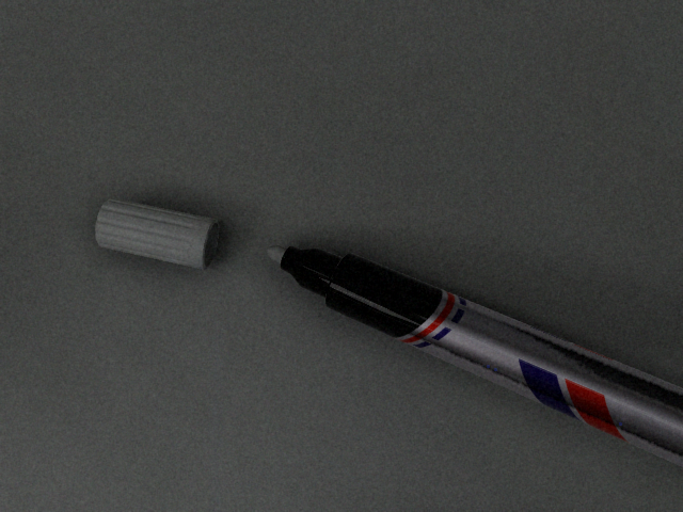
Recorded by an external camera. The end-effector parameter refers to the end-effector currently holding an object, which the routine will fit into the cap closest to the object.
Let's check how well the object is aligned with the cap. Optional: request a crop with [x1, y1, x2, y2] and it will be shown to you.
[170, 140, 400, 370]
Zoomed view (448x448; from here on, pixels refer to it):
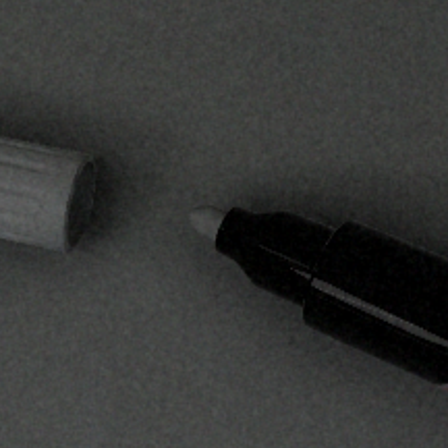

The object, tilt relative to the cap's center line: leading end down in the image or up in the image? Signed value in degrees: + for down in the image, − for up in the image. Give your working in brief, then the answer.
Leading end at (189, 213)
30 mm back along its center line: (391, 299)
If it were straight, that would be at (408, 259)
The difference has a component of 41.4 px down in the image
At about 7.66 px/mm, that's 41.4 / 7.66 = 5.4 mm
Its back end leans asin(5.4 / 30) = 10° that way, so its leading end points up in the image
So: -10

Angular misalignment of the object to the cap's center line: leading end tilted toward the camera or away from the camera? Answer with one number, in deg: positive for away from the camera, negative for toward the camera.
16

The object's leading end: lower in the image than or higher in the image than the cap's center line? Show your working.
Leading end at (189, 213), cap at (81, 204)
Gap along the axis ≈ 14.1 mm
Pushed straight in, it lands at (86, 191)
Its miss has a component of 13.7 px up in the image
Scale that way ≈ 7.49 px/mm
Offset = 13.7 / 7.49 = 1.8 mm
So: higher
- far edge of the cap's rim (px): (91, 206)
